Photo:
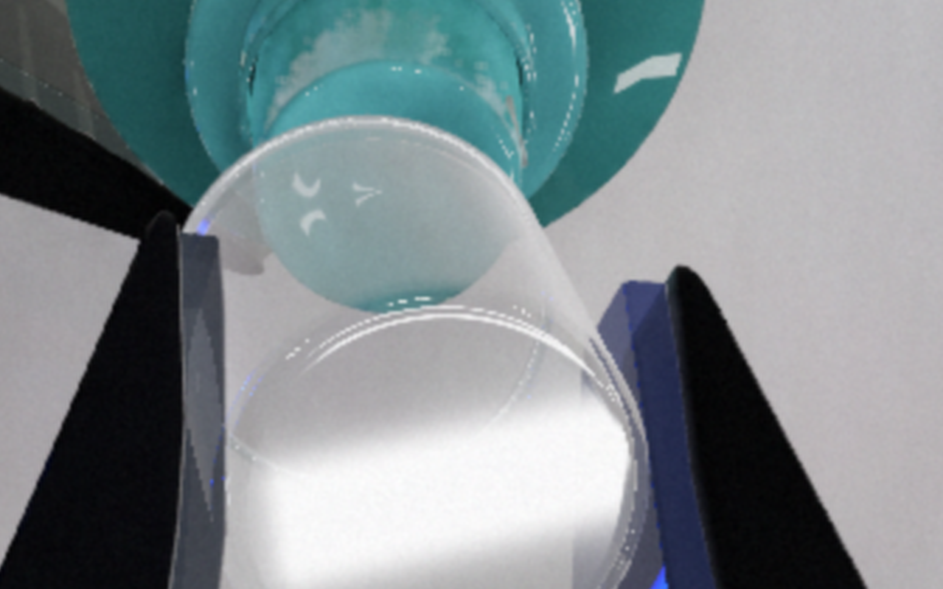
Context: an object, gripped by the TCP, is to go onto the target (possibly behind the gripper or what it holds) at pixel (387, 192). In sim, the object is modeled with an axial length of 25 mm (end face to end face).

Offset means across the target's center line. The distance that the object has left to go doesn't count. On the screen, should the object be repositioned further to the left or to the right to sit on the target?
It should be repositioned further to the right.
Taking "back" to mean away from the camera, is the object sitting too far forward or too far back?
too far back
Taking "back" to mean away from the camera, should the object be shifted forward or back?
forward
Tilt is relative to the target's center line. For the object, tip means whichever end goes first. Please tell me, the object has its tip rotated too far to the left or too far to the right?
Too far to the left.
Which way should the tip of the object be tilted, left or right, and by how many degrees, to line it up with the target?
Right, 8 degrees
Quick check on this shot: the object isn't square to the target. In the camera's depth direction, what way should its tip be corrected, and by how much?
Toward the camera, 3°
